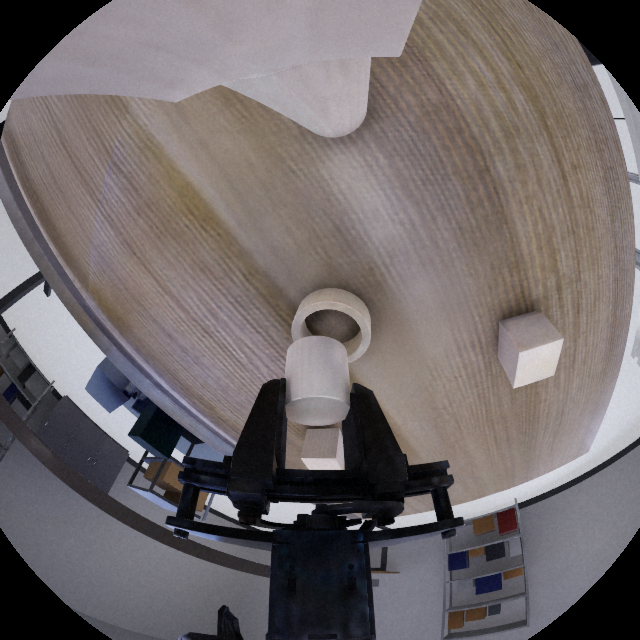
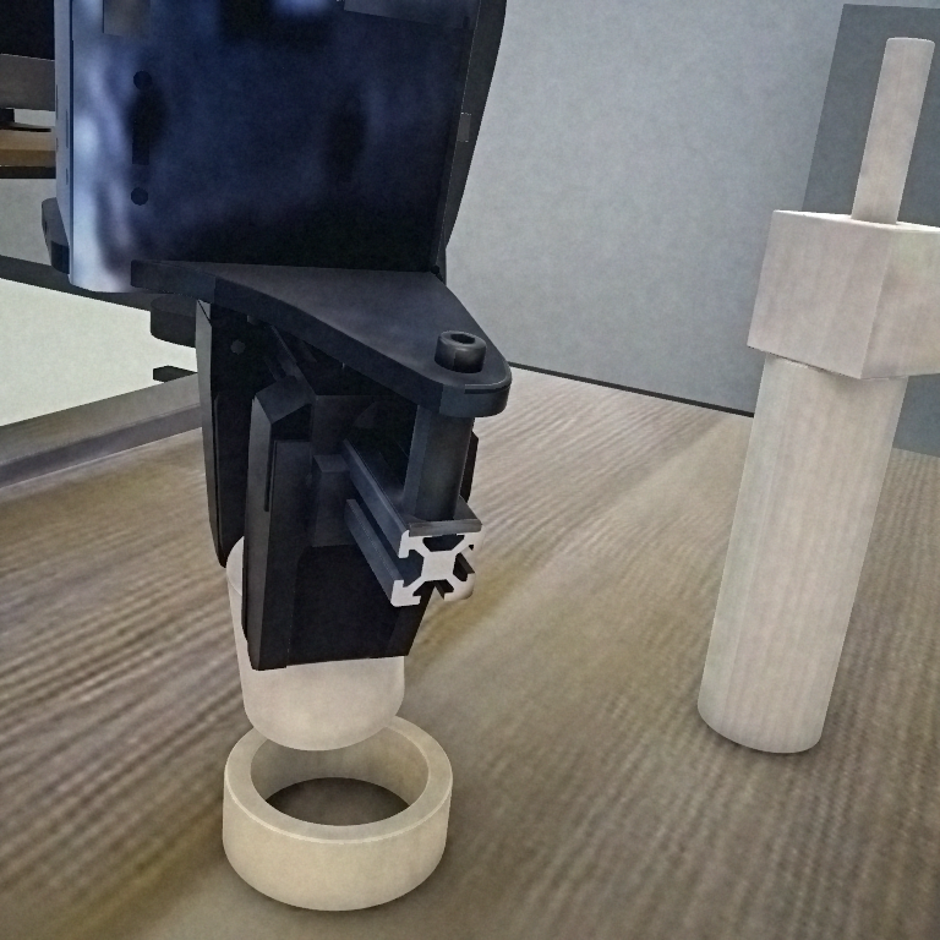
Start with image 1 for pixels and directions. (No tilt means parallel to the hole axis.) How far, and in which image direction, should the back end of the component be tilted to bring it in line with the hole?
10° to the left
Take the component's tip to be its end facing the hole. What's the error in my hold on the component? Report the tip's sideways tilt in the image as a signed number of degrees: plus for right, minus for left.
-10°
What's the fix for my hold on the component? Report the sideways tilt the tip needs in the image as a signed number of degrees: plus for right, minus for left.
10°
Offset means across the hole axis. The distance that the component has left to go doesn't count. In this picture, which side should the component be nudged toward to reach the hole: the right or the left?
It should be nudged toward the right.
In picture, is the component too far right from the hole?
No
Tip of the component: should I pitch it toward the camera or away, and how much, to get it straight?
Away, 9°
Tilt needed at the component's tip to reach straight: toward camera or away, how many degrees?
Away, 9°
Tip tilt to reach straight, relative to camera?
9° away from the camera.
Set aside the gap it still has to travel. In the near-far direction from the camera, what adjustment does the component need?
Move it nearer the camera.
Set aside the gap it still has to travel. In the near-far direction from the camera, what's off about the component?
It's too far from the camera.
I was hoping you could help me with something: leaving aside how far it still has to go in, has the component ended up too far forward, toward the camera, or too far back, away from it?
back
